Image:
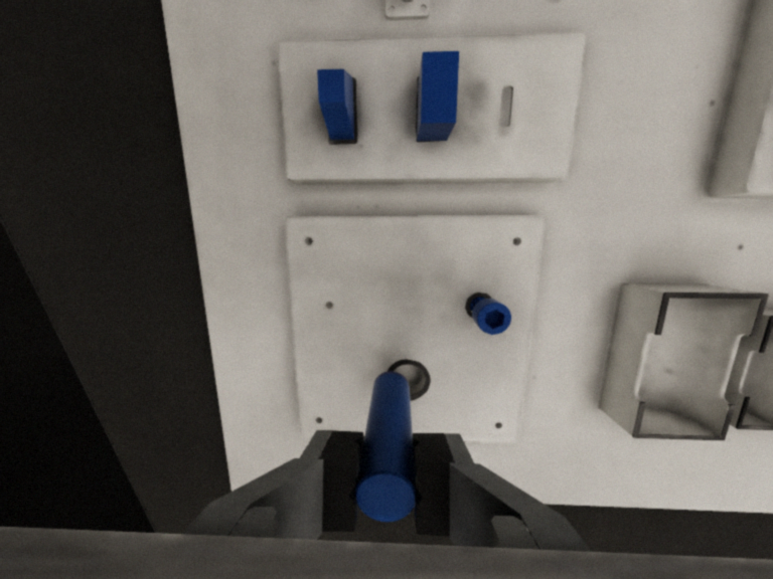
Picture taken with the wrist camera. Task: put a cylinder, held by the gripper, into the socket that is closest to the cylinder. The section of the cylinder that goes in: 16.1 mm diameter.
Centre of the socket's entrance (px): [407, 380]
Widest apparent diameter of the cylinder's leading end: 36 px
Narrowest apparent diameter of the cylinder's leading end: 32 px
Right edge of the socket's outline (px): [425, 380]
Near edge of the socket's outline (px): [407, 364]
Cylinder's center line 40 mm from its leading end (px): [387, 463]
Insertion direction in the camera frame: [0.04, -0.20, 0.98]
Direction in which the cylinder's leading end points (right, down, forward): [0.05, -0.19, 0.98]
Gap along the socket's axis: 9.8 mm
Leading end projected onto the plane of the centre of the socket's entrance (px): [391, 375]
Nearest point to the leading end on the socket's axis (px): [408, 392]
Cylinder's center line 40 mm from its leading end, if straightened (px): [388, 464]
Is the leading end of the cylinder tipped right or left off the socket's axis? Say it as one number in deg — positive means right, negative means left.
0
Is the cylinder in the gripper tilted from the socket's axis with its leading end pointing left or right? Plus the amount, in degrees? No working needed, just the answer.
0 degrees
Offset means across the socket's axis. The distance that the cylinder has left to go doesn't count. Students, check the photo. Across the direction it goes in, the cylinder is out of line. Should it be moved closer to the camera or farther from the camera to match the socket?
Farther
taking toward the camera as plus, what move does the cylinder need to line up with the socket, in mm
-2.7 mm
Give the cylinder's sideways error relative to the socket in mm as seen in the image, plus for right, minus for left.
-7.7 mm
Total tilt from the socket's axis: 0 degrees
